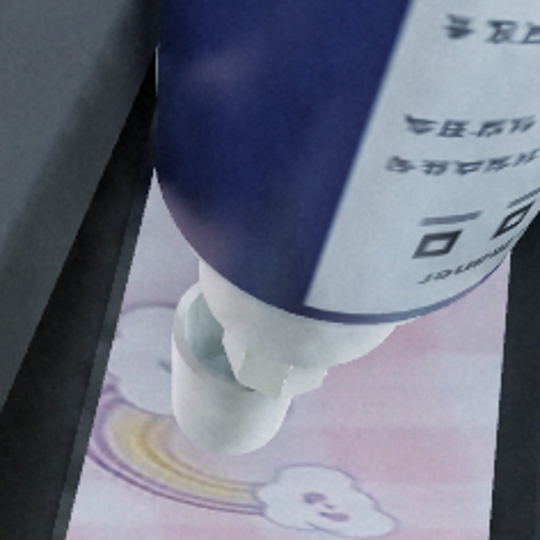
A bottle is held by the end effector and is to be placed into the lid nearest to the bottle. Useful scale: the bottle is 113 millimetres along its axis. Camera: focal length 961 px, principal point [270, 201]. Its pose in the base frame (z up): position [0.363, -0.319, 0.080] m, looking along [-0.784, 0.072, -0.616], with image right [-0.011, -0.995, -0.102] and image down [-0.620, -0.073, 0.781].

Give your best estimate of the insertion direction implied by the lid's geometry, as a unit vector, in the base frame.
[-0.99, 0.13, 0.00]

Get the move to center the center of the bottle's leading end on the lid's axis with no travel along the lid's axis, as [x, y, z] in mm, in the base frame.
[0.6, 4.4, -5.4]

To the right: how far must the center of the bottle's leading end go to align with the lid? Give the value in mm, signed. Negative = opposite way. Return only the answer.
-4.9

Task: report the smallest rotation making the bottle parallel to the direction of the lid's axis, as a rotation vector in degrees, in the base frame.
[1, 7, 1]

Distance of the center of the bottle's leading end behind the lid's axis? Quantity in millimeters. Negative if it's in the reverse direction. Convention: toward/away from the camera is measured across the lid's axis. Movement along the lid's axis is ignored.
-5.1

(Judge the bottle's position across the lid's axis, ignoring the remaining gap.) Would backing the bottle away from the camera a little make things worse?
No

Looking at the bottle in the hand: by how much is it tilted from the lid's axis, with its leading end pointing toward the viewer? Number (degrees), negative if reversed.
-7

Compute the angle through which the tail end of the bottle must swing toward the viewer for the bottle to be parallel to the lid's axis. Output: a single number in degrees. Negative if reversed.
-7
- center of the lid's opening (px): [243, 328]
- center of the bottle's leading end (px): [279, 345]
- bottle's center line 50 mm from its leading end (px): [361, 101]
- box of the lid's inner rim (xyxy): [185, 278, 302, 381]

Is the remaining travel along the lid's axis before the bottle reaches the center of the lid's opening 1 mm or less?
no
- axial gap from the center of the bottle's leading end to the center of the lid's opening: 6.5 mm
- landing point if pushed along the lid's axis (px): [273, 370]
